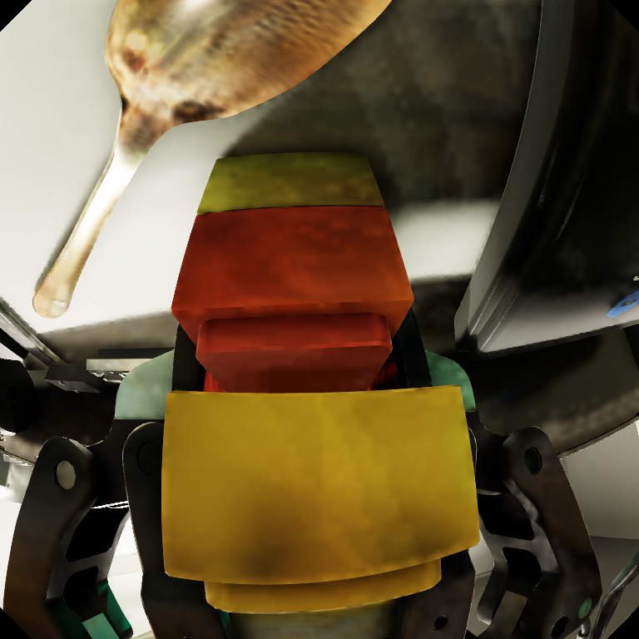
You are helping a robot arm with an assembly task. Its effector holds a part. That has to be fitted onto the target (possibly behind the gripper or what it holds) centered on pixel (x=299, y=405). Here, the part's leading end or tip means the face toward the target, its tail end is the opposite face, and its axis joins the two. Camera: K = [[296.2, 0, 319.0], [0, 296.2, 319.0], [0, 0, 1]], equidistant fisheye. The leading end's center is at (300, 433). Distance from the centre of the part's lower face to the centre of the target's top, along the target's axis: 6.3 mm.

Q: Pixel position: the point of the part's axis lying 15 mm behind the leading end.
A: (304, 506)

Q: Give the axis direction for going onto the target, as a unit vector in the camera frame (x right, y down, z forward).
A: [-0.07, -0.86, 0.50]

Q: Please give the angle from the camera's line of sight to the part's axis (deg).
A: 83°

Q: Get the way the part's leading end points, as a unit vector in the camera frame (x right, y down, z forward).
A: [-0.06, -0.87, 0.48]

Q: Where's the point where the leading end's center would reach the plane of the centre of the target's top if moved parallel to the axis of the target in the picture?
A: (299, 403)

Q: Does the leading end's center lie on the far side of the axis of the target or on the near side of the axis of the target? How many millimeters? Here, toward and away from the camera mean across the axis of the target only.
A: near side, 2 mm

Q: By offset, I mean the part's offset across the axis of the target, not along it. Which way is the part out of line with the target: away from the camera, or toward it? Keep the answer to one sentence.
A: It is out of line toward the camera.

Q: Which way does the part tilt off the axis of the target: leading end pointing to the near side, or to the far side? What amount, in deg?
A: near side, 1°

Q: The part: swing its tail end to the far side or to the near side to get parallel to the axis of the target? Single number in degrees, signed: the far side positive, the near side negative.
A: -1

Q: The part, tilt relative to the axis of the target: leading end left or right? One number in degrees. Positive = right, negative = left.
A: 1

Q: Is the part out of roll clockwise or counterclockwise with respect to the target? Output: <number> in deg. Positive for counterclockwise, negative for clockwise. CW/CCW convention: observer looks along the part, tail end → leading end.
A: -5

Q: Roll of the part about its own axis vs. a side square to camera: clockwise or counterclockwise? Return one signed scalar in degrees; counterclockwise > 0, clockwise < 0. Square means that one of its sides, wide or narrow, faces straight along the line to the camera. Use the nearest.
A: -5
